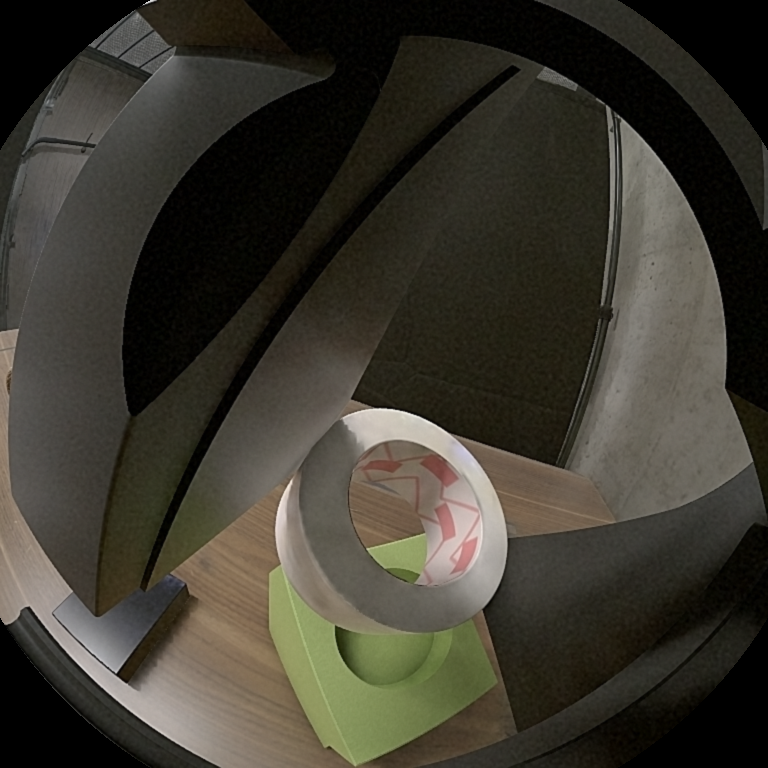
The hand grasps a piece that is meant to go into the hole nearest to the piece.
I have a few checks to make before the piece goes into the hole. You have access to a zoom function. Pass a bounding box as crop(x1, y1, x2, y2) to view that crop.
crop(130, 368, 530, 768)
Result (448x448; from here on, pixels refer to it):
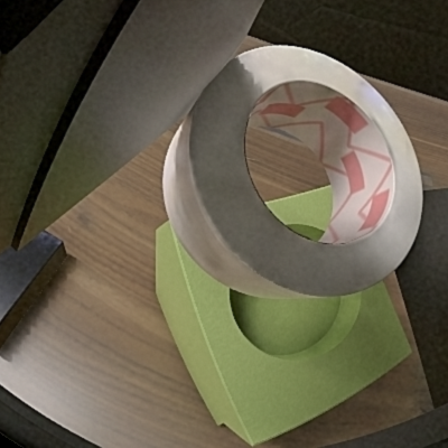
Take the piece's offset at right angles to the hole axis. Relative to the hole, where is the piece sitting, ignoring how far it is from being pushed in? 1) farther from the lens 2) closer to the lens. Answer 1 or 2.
2
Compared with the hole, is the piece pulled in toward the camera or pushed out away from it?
Pulled in
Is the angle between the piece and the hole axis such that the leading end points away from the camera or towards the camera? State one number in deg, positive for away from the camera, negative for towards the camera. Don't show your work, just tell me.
-1
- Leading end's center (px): (274, 188)
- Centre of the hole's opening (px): (301, 291)
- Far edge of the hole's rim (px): (358, 272)
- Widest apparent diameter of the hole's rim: 136 px
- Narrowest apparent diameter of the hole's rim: 131 px
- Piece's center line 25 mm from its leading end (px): (321, 160)
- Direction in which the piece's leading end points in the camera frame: [-0.48, 0.64, 0.60]
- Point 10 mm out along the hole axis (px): (314, 291)
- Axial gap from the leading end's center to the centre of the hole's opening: 54.7 mm
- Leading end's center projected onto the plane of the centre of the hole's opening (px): (216, 220)
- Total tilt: 1°
